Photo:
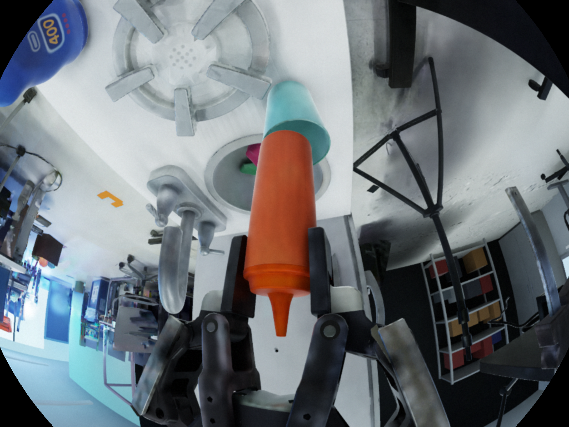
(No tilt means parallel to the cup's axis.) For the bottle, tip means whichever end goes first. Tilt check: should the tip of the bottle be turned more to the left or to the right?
left
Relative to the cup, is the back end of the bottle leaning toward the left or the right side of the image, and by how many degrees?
Toward the left side, 5 degrees
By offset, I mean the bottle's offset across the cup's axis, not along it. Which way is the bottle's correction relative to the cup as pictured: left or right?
Right
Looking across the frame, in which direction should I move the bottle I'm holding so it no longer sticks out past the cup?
To the right.
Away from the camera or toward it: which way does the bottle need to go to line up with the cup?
away
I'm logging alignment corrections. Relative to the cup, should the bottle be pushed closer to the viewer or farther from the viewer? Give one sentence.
It should be pushed farther from the viewer.
